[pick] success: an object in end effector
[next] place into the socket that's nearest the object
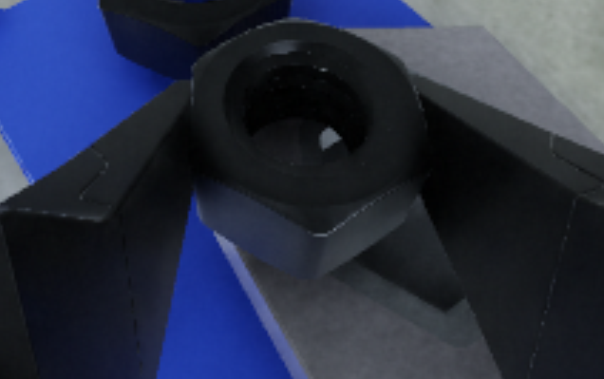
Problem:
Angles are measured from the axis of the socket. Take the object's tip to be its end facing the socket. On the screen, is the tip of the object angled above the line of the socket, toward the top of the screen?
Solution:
No
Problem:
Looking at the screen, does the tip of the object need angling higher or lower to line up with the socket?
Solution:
Higher
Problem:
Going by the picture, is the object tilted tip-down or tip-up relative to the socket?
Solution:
tip-down
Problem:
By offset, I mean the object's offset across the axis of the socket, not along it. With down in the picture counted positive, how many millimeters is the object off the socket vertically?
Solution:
-2.3 mm
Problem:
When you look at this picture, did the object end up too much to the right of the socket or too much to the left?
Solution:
left
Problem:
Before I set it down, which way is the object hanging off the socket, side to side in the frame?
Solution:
Left
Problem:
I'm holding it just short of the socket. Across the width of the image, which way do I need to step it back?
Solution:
To the right.
